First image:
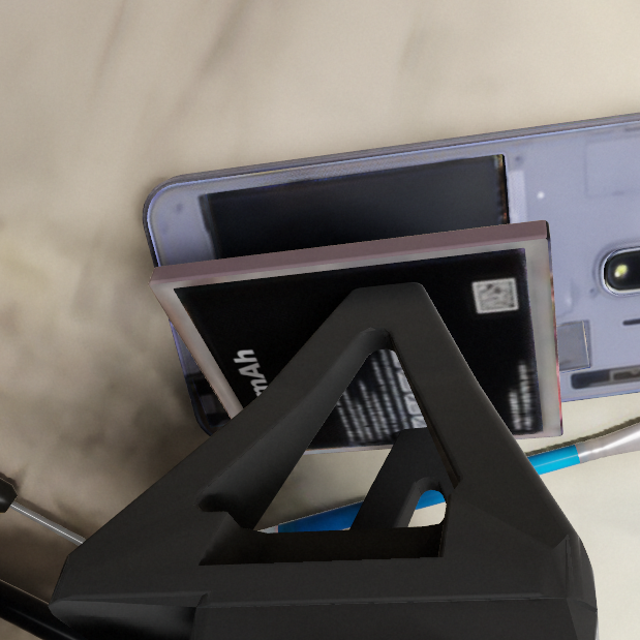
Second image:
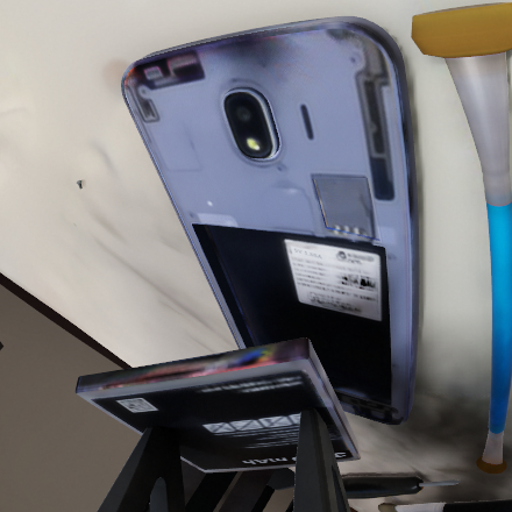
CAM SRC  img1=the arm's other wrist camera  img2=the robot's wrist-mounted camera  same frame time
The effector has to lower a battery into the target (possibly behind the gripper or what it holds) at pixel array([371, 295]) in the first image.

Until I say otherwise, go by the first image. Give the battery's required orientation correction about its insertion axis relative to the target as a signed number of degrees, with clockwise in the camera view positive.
4°
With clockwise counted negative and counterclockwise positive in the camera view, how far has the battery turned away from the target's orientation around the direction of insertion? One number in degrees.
+4°
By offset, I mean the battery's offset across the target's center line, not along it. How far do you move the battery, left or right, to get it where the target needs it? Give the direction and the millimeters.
1.9 mm left
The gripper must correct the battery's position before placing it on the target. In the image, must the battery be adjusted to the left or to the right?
To the left
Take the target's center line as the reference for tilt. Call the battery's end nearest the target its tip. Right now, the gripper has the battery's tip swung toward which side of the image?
Right
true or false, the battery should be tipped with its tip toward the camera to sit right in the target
false
